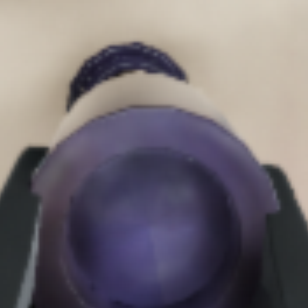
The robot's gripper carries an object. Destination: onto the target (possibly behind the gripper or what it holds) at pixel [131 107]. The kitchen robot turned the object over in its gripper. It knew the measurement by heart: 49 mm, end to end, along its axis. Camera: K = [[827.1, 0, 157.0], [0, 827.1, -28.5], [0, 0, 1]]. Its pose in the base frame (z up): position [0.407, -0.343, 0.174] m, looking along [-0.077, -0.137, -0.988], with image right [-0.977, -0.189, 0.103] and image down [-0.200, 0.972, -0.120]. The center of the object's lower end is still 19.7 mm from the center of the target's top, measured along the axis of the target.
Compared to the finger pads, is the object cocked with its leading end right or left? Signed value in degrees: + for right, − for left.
0
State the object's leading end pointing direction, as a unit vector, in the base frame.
[-0.05, -0.10, -0.99]
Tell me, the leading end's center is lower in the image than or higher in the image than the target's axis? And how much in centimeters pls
Lower, 0.84 cm
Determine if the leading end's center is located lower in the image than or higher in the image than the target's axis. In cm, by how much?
Lower, 0.84 cm
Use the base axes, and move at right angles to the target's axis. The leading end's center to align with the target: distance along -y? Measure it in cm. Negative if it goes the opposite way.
0.82
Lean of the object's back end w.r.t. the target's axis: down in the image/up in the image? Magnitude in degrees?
Down, 5°
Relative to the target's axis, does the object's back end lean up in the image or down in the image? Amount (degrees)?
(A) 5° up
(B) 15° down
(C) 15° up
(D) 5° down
D
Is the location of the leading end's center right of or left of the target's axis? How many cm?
Right, 0.05 cm
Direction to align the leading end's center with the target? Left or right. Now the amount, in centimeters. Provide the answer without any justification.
Left, 0.05 cm
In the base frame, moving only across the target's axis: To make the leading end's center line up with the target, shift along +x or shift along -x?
+x
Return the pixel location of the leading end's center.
[143, 164]
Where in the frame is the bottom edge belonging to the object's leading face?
[143, 258]
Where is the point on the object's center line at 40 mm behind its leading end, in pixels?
[150, 232]
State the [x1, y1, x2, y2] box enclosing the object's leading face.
[51, 72, 234, 256]
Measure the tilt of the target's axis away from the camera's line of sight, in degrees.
5°
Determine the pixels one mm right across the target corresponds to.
5.2
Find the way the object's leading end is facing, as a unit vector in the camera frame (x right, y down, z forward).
[-0.04, 0.03, 1.00]
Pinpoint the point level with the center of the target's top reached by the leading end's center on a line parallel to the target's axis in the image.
[134, 153]
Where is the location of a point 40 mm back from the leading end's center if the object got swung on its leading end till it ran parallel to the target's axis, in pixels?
[172, 202]
